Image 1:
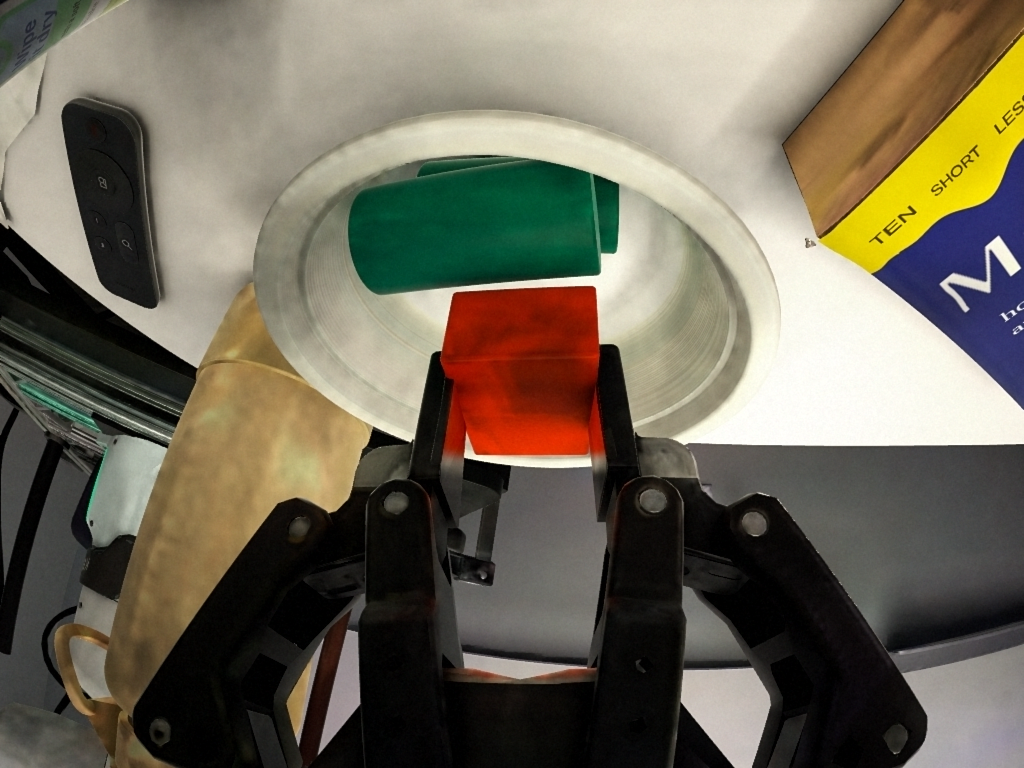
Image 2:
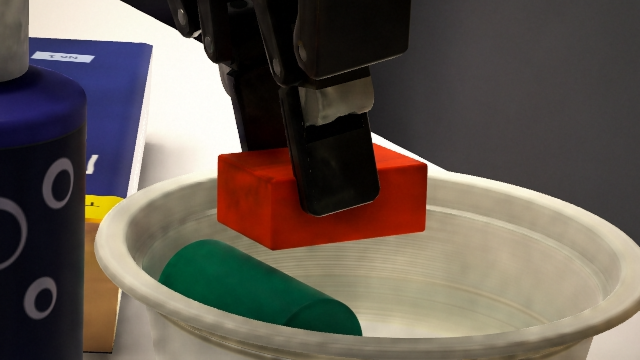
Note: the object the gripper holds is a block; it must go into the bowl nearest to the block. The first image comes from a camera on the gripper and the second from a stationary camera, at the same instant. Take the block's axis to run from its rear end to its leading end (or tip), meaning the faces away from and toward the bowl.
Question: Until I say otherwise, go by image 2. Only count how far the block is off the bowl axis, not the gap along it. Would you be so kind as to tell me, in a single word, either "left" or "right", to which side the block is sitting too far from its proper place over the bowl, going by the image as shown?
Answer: left
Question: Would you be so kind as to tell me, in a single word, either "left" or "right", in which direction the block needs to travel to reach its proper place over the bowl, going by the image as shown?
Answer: right
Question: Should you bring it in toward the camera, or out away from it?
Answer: In toward the camera
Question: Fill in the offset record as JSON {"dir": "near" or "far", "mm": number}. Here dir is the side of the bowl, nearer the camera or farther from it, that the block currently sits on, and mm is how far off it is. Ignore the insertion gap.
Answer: {"dir": "far", "mm": 0.9}
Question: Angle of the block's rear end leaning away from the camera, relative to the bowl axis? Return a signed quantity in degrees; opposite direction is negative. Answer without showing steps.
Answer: 3.0
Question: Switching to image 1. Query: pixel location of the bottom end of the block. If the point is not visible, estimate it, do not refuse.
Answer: x=529, y=349
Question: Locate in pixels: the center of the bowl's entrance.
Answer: x=505, y=364
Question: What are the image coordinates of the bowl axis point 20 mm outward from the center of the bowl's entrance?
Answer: x=495, y=425
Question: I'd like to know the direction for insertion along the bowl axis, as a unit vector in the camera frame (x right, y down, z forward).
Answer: [0.13, -0.84, 0.52]
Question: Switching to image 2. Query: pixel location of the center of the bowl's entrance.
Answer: x=373, y=243
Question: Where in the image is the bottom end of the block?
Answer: x=320, y=227
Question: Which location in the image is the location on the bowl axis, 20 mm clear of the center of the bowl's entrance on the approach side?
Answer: x=378, y=175
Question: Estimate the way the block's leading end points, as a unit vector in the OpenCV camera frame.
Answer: [-0.02, 0.97, 0.25]
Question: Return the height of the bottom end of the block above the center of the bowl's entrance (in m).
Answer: 0.0034 m
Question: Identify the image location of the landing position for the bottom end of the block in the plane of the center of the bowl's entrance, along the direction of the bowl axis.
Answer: x=319, y=238
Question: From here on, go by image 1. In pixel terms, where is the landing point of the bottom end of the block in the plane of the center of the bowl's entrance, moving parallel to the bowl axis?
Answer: x=530, y=339
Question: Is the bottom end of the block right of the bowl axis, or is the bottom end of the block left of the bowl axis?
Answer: Right
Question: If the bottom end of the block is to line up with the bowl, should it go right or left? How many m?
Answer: Left, 0.0060 m
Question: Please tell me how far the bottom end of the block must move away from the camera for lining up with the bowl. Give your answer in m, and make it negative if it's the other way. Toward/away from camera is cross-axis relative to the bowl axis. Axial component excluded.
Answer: 0.0140
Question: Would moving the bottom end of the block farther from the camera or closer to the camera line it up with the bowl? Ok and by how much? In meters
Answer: Farther, 0.0140 m
